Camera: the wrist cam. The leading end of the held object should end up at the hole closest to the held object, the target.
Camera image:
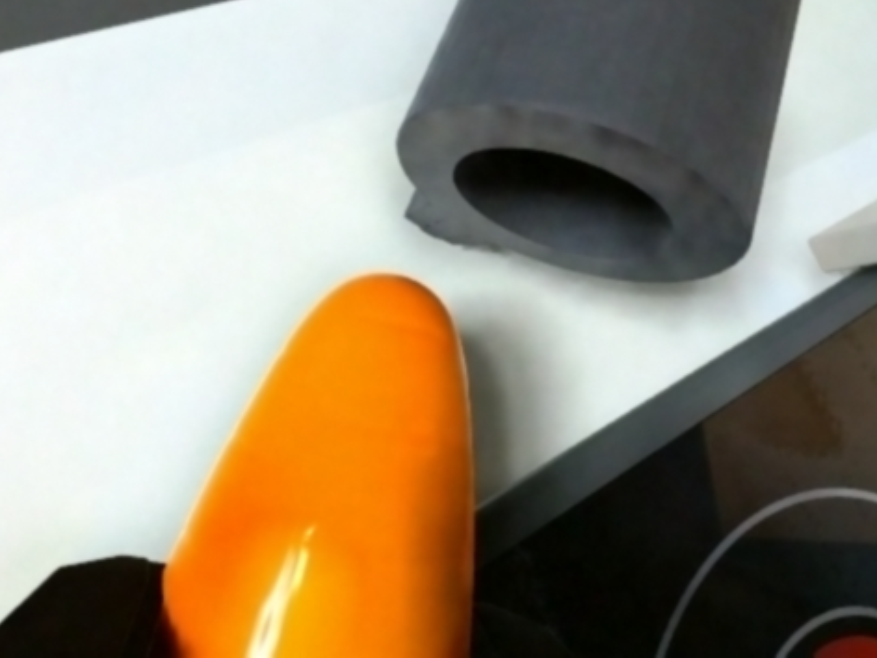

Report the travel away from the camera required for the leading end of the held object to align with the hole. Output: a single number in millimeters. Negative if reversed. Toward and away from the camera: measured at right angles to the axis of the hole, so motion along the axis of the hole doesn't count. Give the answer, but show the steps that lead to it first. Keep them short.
Leading end at (398, 276), hole at (557, 209)
Gap along the axis ≈ 18.0 mm
Pushed straight in, it lands at (445, 164)
Its miss has a component of 3.7 px towards the camera
Scale that way ≈ 2.76 px/mm
Offset = 3.7 / 2.76 = 1.3 mm
=> 1.3
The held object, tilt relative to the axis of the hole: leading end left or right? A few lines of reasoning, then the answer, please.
Leading end at (398, 276)
30 mm back along its center line: (341, 510)
If it were straight, that would be at (304, 503)
The difference has a component of 35.7 px right
At about 8.18 px/mm, that's 35.7 / 8.18 = 4.4 mm
Its rear end leans asin(4.4 / 30) = 8° that way, so its leading end points left
=> left
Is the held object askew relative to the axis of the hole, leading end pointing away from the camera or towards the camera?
towards
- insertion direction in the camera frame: [0.35, -0.87, 0.34]
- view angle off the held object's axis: 82°
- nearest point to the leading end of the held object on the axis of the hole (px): (519, 324)
